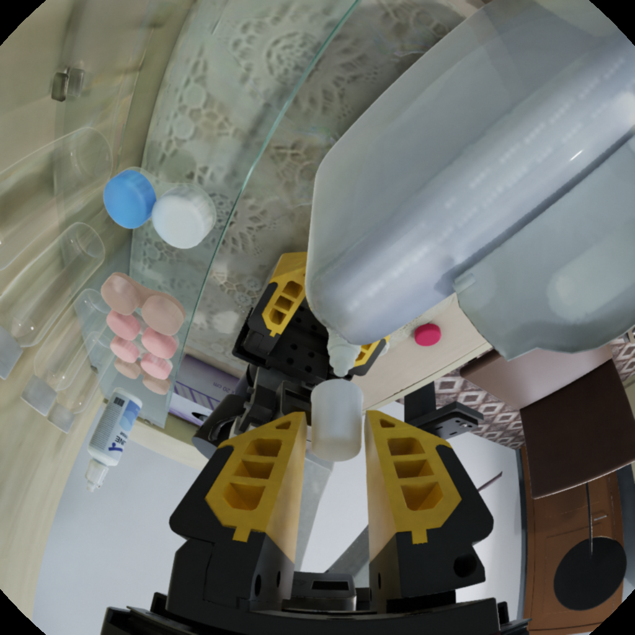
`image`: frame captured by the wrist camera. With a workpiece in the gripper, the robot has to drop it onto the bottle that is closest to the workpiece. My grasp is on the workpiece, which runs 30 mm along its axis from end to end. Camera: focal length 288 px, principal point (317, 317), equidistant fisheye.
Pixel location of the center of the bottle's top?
(340, 374)

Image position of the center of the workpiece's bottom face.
(337, 397)

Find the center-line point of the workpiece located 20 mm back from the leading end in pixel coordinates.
(336, 431)

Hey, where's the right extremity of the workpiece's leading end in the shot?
(363, 398)

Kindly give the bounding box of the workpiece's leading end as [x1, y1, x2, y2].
[311, 378, 363, 413]

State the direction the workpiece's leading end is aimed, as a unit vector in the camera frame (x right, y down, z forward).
[0.06, -0.52, 0.85]

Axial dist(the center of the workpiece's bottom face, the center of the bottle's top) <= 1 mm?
No

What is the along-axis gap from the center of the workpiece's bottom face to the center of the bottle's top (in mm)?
12.7

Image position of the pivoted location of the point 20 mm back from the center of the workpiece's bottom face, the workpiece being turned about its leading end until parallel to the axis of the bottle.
(331, 436)

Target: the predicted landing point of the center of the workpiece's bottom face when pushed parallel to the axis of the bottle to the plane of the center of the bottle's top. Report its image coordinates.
(340, 374)

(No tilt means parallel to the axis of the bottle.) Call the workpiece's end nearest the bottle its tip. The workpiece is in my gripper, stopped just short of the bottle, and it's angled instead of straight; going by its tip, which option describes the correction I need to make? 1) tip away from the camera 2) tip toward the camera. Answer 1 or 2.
2

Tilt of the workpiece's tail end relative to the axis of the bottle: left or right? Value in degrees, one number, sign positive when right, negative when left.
5

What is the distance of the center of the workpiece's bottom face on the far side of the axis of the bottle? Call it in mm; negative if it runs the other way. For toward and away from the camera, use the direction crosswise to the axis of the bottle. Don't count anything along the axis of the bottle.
0.5

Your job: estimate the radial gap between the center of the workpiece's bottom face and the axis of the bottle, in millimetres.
0.6
